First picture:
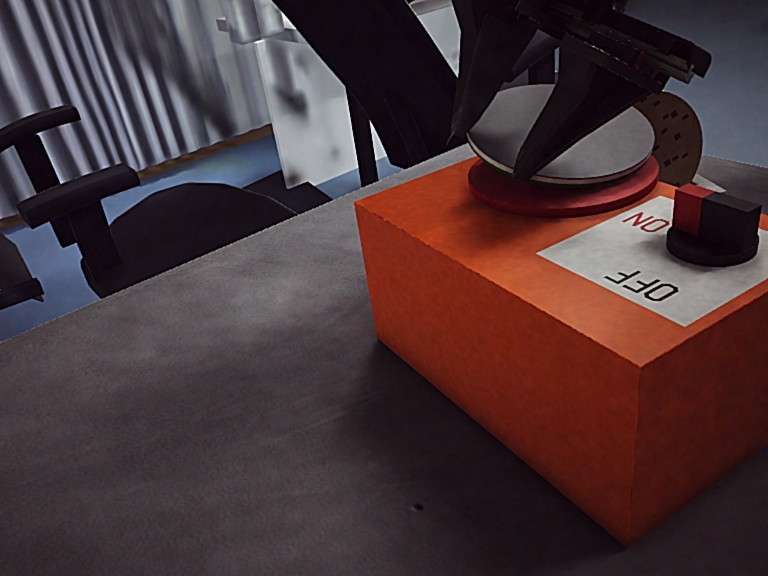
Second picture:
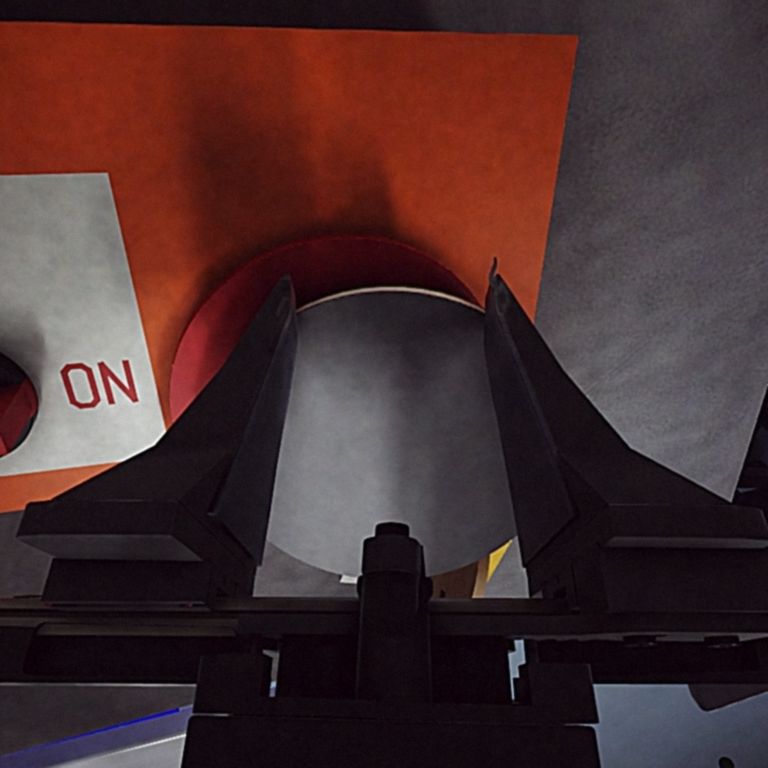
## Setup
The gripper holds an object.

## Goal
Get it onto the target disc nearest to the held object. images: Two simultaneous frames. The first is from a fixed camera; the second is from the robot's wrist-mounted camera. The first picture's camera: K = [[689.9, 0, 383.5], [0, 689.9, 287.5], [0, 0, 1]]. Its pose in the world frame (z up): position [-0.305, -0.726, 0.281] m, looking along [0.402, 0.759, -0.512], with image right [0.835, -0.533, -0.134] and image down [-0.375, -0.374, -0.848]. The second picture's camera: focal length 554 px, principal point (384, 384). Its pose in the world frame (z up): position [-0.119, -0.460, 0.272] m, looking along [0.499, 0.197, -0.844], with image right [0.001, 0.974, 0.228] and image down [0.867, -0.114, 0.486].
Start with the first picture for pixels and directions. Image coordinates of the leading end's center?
(557, 135)

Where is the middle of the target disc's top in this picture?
(560, 168)

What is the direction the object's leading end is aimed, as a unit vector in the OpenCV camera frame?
[0.02, 0.73, 0.68]

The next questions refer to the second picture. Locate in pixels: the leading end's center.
(389, 447)

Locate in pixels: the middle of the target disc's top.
(344, 401)

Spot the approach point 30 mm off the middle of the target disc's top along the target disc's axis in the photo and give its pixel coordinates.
(361, 454)

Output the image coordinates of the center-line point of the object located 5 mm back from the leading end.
(389, 456)

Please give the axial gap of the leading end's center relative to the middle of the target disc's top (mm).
15.5 mm

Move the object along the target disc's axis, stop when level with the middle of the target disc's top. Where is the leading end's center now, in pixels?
(379, 421)

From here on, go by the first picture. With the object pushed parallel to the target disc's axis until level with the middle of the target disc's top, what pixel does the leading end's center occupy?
(557, 158)

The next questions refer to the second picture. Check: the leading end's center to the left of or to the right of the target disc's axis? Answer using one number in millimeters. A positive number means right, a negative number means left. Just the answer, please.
+9.1

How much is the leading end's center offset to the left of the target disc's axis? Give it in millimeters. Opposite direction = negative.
-9.1

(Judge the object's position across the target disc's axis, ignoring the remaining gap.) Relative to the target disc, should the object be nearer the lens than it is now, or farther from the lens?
Nearer

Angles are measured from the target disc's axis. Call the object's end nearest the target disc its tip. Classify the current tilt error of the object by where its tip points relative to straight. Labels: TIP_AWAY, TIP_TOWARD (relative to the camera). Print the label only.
TIP_AWAY

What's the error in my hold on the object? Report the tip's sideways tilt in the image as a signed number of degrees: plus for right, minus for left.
12.5°

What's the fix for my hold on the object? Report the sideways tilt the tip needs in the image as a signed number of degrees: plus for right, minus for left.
-12.5°
